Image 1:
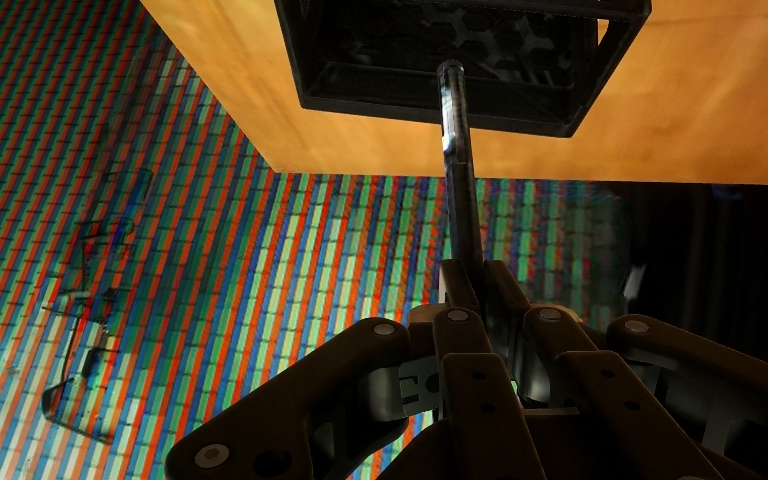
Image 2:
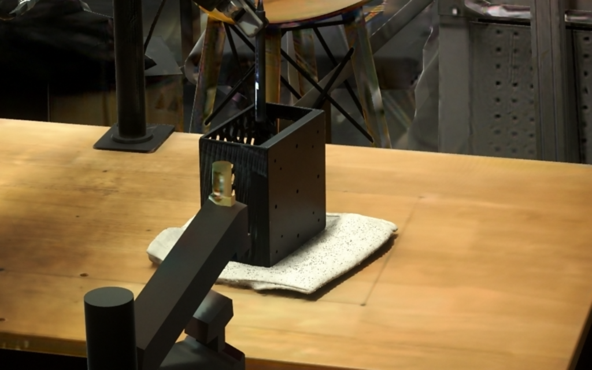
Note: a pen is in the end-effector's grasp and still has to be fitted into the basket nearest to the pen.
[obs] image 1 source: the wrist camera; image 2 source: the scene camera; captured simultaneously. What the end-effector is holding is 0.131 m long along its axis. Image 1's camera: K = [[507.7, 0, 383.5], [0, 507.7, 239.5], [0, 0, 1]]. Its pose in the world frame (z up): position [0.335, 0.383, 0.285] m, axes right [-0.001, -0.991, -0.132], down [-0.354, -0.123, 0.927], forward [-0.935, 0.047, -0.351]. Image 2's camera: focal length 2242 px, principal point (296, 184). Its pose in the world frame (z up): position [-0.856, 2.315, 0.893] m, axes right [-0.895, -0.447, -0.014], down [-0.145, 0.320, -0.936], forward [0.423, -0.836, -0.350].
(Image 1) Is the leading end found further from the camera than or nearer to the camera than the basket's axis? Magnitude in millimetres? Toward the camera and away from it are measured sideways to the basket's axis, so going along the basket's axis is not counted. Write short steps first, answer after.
Image 1: leading end at (450, 66), basket at (442, 64)
Image 2: leading end at (260, 121), basket at (259, 123)
Let g be the gap along the axis, d the offset away from image 1's camera, and s the offset to the right in image 1
s ≈ 3.2 mm
In image 1 it looks 0.7 mm out along the axis: 0.76 g + 0.64 d - 0.01 s = 0.7
In image 2 it looks 2.0 mm out along the axis: 0.95 g - 0.14 d + 0.29 s = 2.0
Solving: g = 1.1 mm, d = -0.2 mm
=> nearer, 0.2 mm
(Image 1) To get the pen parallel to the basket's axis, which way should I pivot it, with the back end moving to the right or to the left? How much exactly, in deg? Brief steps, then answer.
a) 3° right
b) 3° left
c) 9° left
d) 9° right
Leading end at (450, 66)
50 mm back along its center line: (459, 172)
If it were straight, that would be at (438, 175)
The difference has a component of 20.5 px to the right
At about 2.71 px/mm, that's 20.5 / 2.71 = 7.6 mm
Its back end leans asin(7.6 / 50) = 9° that way, so its leading end points to the left
=> c
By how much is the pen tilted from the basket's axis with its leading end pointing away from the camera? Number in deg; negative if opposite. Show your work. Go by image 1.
Leading end at (450, 66)
50 mm back along its center line: (459, 172)
If it were straight, that would be at (438, 175)
The difference has a component of 3.5 px nearer to the camera
At about 1.31 px/mm, that's 3.5 / 1.31 = 2.7 mm
Its back end leans asin(2.7 / 50) = 3° that way, so its leading end points further from the camera
=> +3
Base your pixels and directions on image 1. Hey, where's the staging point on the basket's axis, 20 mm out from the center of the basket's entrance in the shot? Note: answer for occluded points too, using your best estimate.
(437, 105)
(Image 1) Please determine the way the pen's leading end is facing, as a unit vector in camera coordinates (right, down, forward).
[-0.02, -0.91, 0.41]
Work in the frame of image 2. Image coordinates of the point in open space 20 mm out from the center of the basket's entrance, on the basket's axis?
(259, 105)
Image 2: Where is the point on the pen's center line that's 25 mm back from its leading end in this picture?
(260, 97)
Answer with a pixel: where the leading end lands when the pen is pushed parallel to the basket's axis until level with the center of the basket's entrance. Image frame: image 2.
(260, 122)
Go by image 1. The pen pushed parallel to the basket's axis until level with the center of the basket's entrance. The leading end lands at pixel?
(450, 64)
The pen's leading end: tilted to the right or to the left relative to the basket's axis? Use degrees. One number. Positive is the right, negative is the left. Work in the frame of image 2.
-1
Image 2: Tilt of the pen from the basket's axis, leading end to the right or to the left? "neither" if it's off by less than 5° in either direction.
neither
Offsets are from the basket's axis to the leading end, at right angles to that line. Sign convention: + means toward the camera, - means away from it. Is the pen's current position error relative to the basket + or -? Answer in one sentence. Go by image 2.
The error is -.
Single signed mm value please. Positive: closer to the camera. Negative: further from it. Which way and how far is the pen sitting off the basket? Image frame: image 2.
-3.0
